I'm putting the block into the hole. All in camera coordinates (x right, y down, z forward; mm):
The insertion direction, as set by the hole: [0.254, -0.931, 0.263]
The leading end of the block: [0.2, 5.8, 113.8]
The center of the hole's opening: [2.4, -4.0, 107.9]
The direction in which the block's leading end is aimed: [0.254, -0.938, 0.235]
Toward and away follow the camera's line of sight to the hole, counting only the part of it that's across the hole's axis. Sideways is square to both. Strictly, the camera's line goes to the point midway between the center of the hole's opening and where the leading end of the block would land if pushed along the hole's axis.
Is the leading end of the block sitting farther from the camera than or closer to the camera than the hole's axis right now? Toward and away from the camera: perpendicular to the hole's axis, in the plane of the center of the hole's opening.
farther
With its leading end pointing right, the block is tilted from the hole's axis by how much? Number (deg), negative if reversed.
0
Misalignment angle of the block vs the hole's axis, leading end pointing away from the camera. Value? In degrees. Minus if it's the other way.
-2
